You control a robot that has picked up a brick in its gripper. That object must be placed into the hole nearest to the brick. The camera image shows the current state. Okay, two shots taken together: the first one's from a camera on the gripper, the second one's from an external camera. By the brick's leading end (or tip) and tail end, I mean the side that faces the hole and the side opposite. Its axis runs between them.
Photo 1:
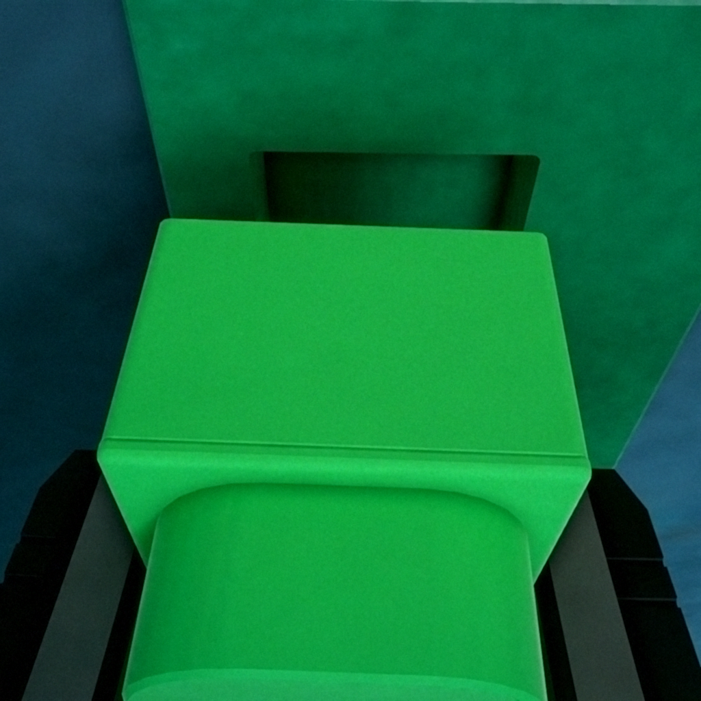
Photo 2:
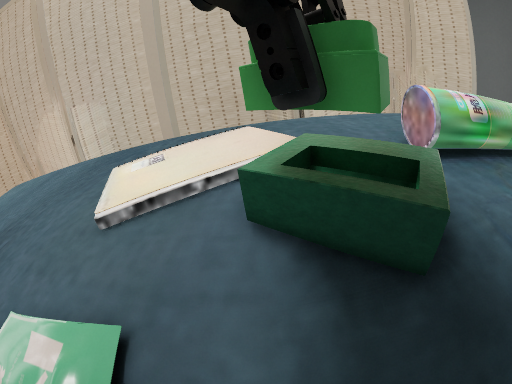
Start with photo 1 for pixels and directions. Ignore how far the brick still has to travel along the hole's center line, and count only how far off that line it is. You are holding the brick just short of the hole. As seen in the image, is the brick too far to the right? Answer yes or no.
No
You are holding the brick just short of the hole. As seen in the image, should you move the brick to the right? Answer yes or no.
Yes
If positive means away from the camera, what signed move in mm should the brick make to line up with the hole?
+16 mm
